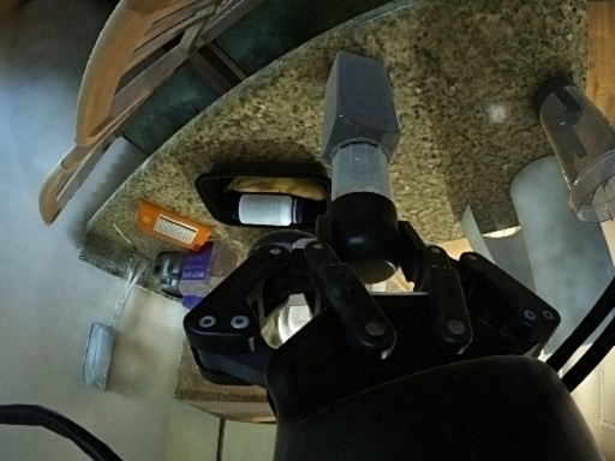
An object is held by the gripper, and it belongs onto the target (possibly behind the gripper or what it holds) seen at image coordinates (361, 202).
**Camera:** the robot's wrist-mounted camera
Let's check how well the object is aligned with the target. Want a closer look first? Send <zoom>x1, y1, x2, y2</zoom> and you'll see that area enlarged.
<zoom>280, 160, 420, 300</zoom>
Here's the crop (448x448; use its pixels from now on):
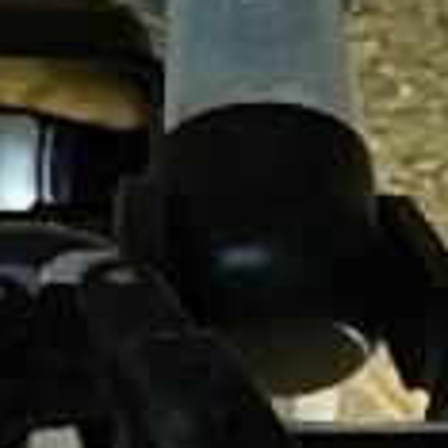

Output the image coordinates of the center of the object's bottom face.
x=260, y=176

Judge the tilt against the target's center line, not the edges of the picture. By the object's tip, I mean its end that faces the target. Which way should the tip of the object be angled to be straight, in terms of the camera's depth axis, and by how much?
Toward the camera, 4°

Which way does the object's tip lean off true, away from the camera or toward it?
Away

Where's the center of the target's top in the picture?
x=260, y=136

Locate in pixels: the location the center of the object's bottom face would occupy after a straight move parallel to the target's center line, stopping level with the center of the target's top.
x=259, y=135

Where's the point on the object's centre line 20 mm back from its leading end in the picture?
x=262, y=261

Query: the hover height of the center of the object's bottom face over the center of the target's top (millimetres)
10

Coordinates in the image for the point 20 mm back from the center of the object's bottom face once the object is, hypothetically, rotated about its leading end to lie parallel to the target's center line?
x=260, y=264

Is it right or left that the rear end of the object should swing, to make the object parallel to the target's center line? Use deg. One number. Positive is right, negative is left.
-1

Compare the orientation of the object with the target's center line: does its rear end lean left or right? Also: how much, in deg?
1° right

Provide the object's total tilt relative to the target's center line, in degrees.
4
